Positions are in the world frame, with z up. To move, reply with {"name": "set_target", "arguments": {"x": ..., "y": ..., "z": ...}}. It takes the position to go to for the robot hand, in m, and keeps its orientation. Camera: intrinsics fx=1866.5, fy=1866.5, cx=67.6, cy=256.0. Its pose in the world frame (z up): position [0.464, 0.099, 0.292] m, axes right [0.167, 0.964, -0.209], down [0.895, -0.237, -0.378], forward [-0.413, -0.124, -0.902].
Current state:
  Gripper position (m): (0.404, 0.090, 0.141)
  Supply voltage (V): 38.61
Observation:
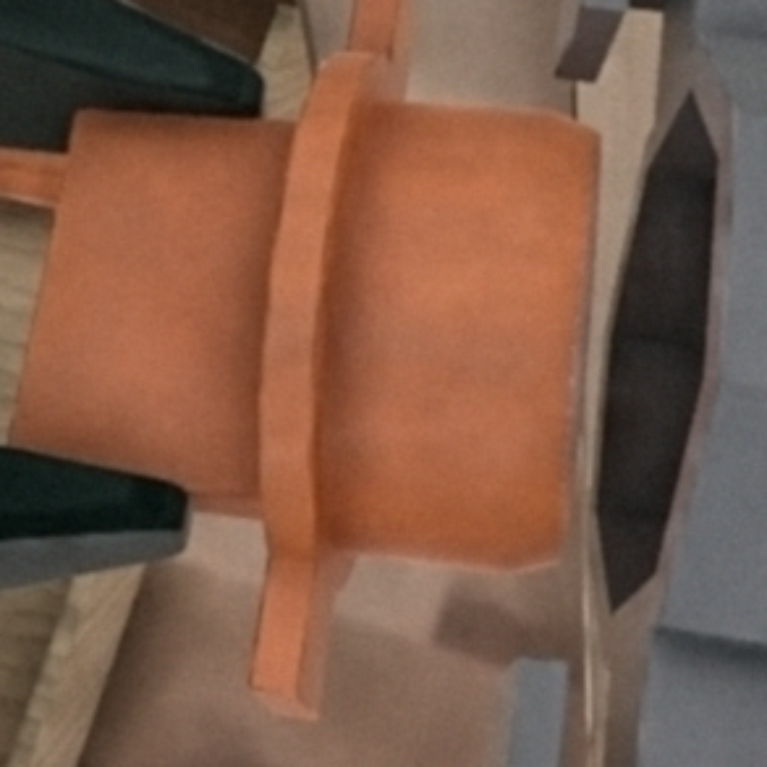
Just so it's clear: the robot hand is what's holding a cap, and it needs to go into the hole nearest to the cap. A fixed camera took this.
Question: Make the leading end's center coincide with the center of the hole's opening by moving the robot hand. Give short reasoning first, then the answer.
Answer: Now at (0.404, 0.090, 0.141)
Move by (0.002, 0.005, 0.001)
x: 0.404 + 0.002 = 0.406
y: 0.090 + 0.005 = 0.095
z: 0.141 + 0.001 = 0.142
Final answer: {"name": "set_target", "arguments": {"x": 0.406, "y": 0.095, "z": 0.142}}
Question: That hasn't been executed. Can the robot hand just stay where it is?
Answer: {"name": "set_target", "arguments": {"x": 0.404, "y": 0.090, "z": 0.141}}
